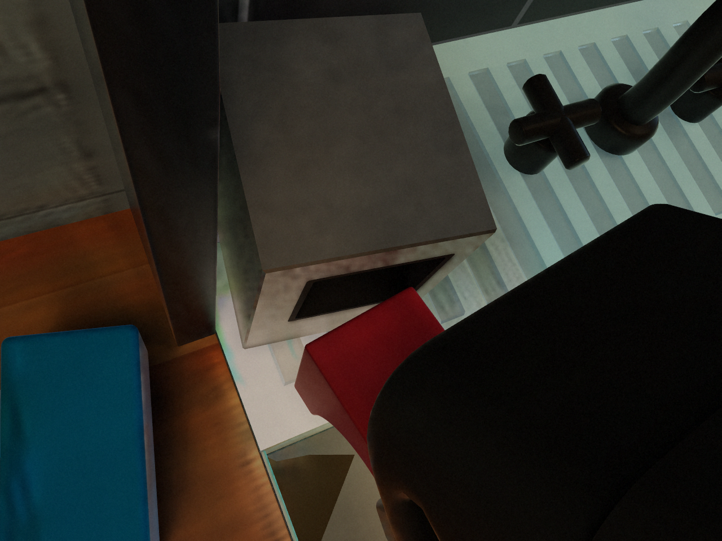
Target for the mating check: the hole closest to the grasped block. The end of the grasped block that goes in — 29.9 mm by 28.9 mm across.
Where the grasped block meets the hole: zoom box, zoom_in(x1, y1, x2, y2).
zoom_in(130, 110, 490, 470)
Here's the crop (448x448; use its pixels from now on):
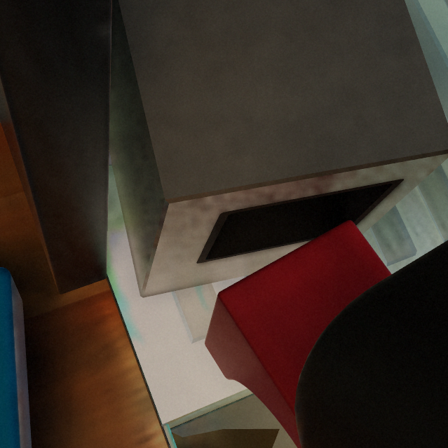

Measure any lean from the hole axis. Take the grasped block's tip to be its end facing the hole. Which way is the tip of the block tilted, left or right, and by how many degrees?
Left, 19 degrees

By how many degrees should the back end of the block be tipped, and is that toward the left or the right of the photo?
19°, toward the left.

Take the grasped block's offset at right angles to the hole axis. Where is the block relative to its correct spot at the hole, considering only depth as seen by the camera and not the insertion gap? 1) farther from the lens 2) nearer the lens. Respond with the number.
1

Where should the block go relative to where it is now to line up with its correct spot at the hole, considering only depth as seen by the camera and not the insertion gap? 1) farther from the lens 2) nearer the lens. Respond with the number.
2

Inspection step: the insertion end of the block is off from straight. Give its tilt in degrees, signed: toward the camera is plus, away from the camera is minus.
-4°

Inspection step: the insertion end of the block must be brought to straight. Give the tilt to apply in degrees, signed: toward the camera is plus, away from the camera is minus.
4°

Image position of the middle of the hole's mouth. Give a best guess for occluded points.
(293, 224)

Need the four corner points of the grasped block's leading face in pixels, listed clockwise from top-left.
(216, 291), (351, 216), (318, 275), (202, 342)

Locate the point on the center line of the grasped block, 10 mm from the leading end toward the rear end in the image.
(302, 324)

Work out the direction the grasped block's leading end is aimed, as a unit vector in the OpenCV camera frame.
[-0.56, -0.77, 0.31]

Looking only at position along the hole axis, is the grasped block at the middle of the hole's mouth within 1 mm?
No

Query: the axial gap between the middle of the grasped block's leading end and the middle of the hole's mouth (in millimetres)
10 mm

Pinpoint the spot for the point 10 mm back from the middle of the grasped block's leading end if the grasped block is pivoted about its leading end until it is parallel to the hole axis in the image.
(286, 331)

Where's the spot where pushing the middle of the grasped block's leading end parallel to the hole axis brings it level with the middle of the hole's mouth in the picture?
(260, 234)
